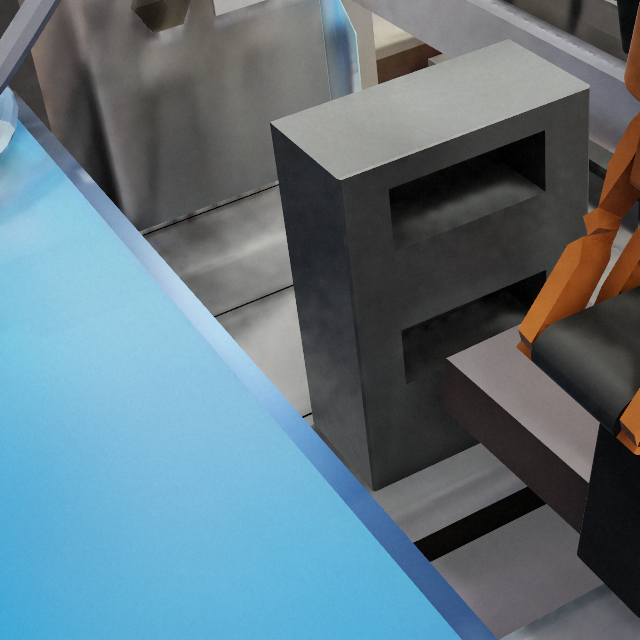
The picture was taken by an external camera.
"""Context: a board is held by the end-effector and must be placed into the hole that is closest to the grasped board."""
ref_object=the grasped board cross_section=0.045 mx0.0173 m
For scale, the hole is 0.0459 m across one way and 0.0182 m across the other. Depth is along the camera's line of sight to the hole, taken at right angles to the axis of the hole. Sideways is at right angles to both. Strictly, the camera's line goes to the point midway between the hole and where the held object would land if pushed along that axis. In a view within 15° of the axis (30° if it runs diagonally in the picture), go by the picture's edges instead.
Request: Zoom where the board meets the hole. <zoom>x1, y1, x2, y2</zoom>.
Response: <zoom>340, 180, 640, 480</zoom>
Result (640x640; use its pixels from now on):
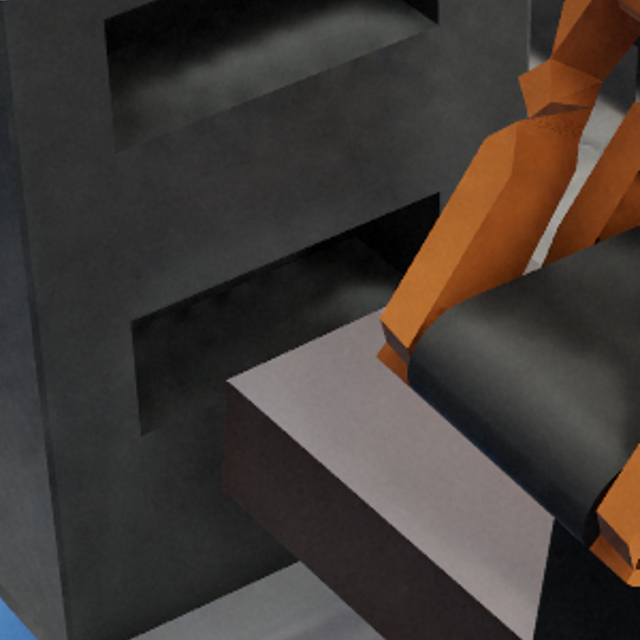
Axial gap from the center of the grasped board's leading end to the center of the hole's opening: 15 mm
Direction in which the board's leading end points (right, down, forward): [-0.55, -0.52, 0.66]
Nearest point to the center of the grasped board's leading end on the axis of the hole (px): (358, 372)
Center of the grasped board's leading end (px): (370, 366)

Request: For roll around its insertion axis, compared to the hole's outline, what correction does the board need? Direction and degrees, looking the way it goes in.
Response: Counterclockwise 3°

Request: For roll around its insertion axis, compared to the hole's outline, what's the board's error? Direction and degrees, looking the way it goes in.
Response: Clockwise 3°

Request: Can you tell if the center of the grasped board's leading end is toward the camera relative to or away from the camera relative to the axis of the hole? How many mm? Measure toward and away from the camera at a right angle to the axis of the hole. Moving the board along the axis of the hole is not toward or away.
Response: Away, 1 mm

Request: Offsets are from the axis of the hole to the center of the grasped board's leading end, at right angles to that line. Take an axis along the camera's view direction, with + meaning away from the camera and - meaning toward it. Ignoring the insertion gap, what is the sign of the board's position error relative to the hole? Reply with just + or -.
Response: +
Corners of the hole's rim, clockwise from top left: (130, 321), (439, 191), (440, 305), (140, 436)
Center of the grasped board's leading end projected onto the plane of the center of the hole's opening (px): (303, 307)
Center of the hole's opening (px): (291, 313)

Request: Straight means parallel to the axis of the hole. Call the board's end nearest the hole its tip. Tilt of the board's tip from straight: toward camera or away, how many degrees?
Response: Toward, 6°

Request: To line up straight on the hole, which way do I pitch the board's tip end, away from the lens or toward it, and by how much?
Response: Away from the lens, 6°
